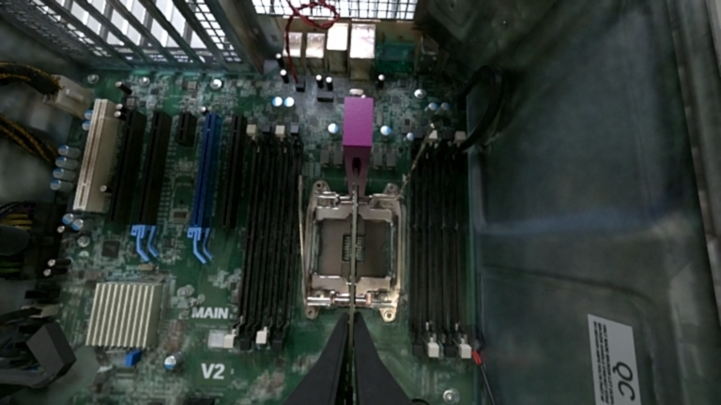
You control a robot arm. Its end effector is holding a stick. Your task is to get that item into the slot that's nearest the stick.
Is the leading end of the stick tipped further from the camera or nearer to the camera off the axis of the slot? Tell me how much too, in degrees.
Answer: 10° further
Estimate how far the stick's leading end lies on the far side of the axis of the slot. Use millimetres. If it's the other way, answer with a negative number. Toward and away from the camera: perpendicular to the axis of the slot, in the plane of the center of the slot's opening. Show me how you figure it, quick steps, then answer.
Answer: Leading end at [356, 181], slot at [356, 168]
Gap along the axis ≈ 6.1 mm
Pushed straight in, it lands at [356, 169]
Its miss has a component of 1.5 px further from the camera
Scale that way ≈ 0.57 px/mm
Offset = 1.5 / 0.57 = 2.6 mm
So: 2.6
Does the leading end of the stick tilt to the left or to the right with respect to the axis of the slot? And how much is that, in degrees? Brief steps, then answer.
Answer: Leading end at [356, 181]
50 mm back along its center line: [352, 287]
If it were straight, that would be at [351, 286]
The difference has a component of 0.9 px to the right
At about 2.23 px/mm, that's 0.9 / 2.23 = 0.4 mm
Its tail end leans asin(0.4 / 50) = 0° that way
So: 0°
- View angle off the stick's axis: 67°
